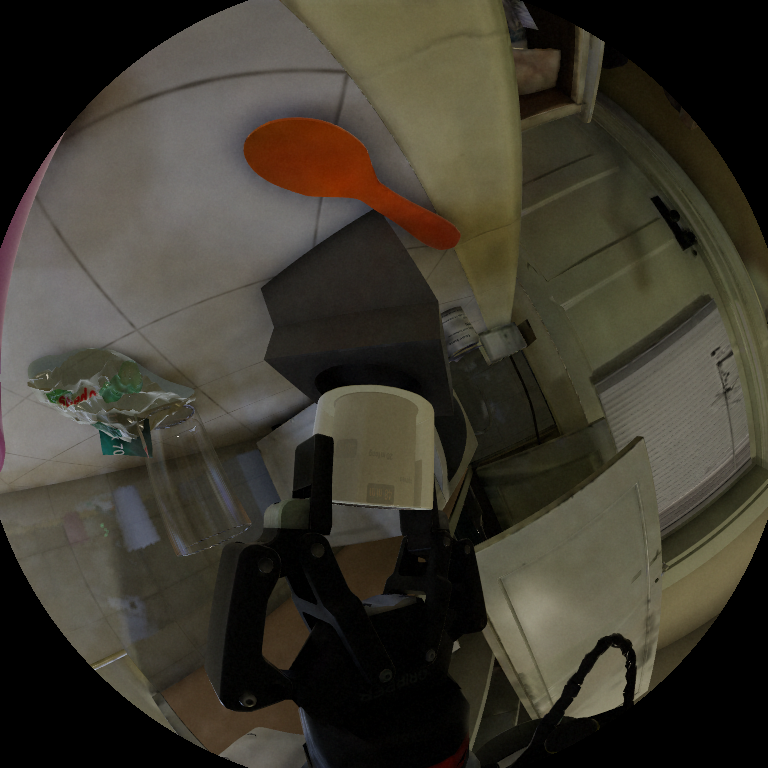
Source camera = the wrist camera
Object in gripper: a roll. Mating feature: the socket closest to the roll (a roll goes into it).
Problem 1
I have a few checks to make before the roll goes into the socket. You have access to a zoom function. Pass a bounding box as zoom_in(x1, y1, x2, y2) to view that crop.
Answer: zoom_in(240, 310, 500, 570)
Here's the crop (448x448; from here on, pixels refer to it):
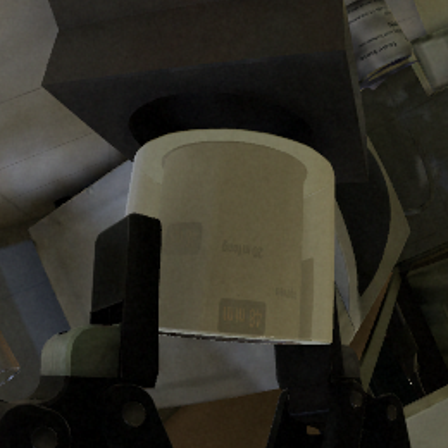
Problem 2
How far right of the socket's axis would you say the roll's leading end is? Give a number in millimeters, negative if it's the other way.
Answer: 4.7
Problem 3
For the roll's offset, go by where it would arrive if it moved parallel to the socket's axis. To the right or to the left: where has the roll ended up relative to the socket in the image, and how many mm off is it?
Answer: To the right, 4.7 mm
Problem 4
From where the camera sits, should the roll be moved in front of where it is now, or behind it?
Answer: behind
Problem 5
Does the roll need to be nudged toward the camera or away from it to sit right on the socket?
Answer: Away from it
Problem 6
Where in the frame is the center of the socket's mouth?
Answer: (222, 139)
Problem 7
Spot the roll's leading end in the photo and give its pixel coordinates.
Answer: (234, 172)
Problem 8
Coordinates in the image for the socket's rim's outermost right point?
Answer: (315, 148)
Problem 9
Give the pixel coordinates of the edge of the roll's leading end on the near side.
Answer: (240, 127)
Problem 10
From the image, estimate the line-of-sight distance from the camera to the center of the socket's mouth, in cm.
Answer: 15.3 cm
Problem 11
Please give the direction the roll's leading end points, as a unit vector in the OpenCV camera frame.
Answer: [0.06, -0.89, 0.45]
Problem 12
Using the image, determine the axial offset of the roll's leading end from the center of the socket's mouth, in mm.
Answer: 13.4 mm
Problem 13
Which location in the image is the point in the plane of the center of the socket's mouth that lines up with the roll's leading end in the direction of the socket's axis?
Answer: (237, 130)
